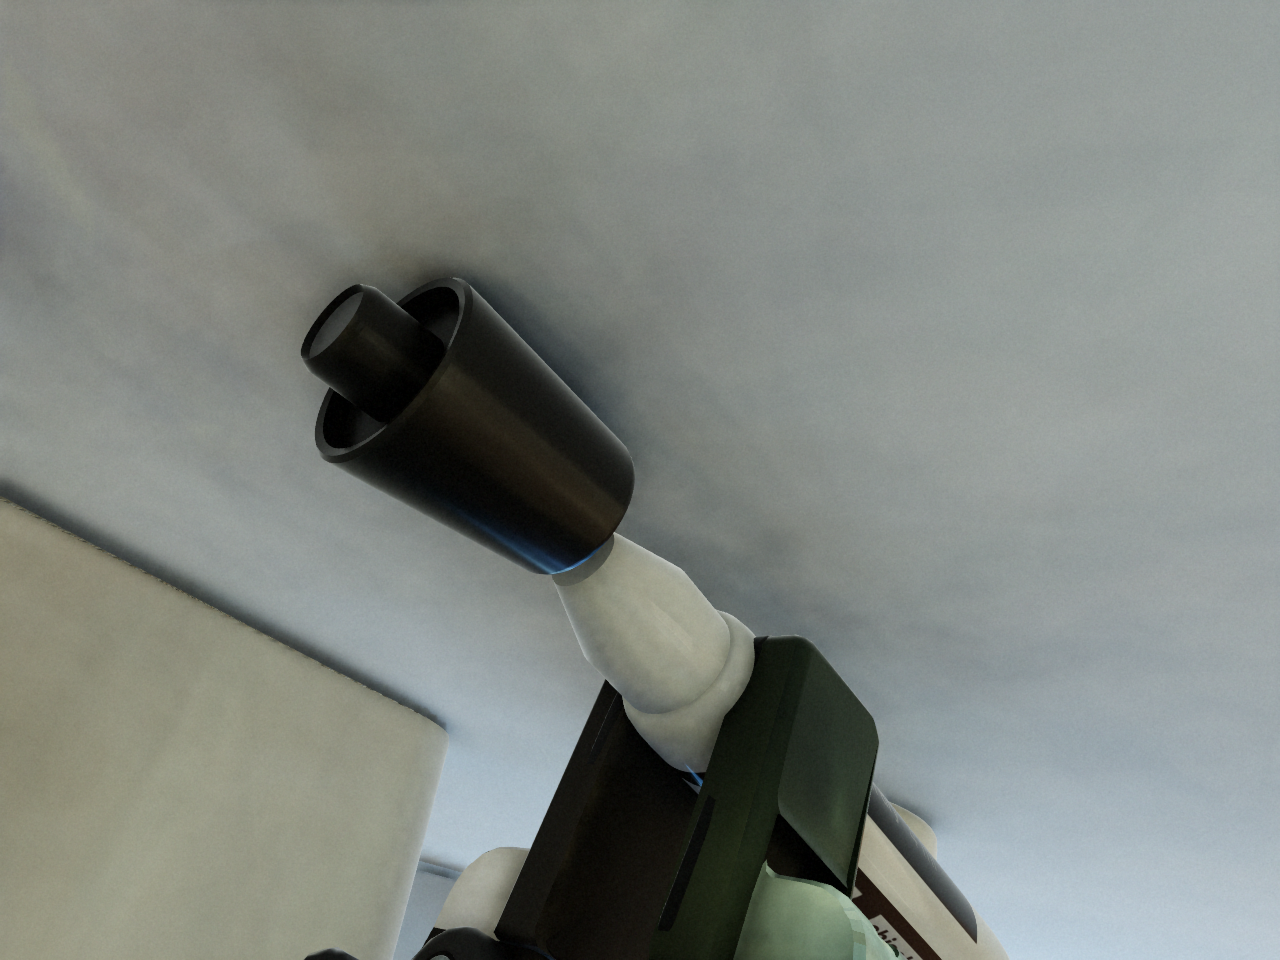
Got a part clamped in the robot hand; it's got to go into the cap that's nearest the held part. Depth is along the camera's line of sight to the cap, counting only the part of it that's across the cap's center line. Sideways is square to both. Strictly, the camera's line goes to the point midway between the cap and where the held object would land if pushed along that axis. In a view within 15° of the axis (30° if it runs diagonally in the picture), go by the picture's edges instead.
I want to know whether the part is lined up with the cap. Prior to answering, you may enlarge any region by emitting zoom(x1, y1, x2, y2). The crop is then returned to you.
zoom(410, 390, 790, 770)
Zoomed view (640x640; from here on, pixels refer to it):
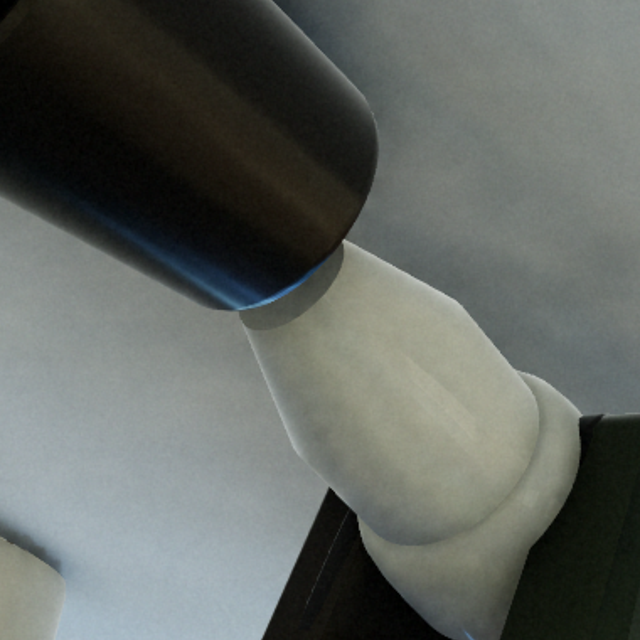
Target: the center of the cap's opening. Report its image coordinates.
(277, 196)
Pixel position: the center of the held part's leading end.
(290, 279)
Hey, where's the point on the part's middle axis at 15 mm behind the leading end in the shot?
(419, 422)
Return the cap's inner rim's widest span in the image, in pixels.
249
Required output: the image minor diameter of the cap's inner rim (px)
142
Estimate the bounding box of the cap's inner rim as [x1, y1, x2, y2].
[186, 91, 374, 308]
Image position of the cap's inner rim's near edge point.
(340, 239)
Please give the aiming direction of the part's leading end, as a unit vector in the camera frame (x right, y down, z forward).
[-0.54, -0.68, -0.49]
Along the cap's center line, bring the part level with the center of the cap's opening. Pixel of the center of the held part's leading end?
(224, 232)
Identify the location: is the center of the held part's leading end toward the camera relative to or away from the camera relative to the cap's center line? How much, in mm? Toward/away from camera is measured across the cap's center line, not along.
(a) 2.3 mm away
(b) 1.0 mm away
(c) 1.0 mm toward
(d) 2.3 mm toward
a
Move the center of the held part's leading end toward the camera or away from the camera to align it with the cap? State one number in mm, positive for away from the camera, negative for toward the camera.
-2.3
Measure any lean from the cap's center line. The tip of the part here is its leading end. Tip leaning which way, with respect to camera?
Away from the camera.
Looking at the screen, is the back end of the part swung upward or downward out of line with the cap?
downward
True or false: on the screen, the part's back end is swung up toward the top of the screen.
False
